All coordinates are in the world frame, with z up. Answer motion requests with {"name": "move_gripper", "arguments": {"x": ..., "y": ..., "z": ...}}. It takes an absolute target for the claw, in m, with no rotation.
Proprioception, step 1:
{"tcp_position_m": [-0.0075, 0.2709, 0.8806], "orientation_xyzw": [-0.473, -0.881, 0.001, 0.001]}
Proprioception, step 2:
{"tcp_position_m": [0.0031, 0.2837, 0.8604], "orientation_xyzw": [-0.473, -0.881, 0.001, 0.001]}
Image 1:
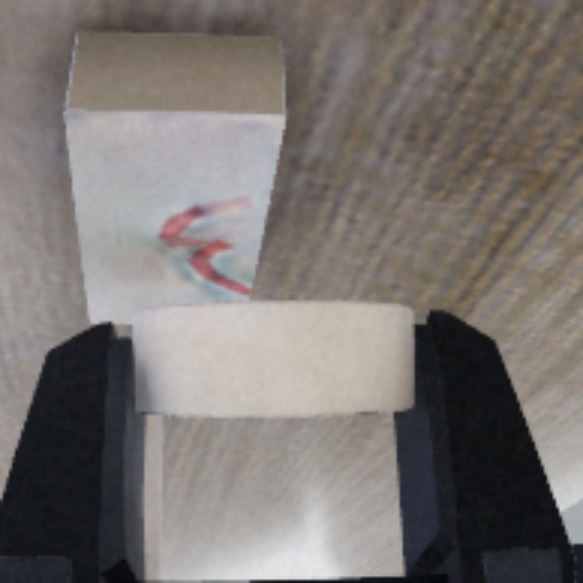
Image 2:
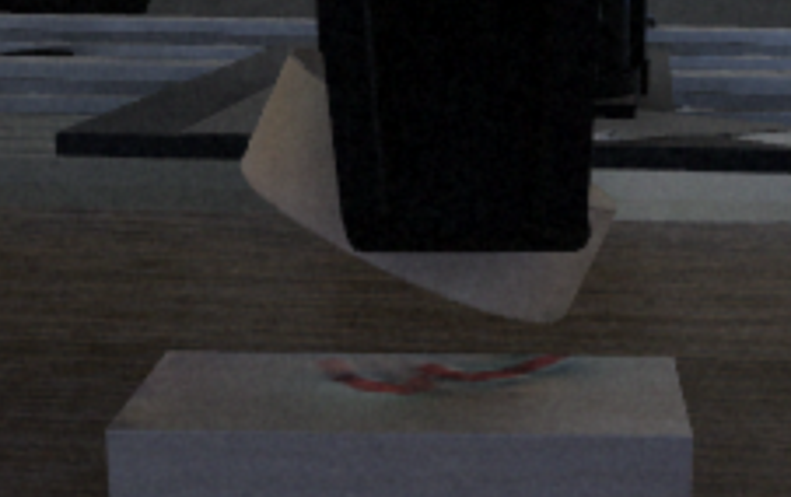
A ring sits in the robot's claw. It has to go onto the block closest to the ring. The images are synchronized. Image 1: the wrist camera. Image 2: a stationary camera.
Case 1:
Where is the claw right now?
[0.0031, 0.2837, 0.8604]
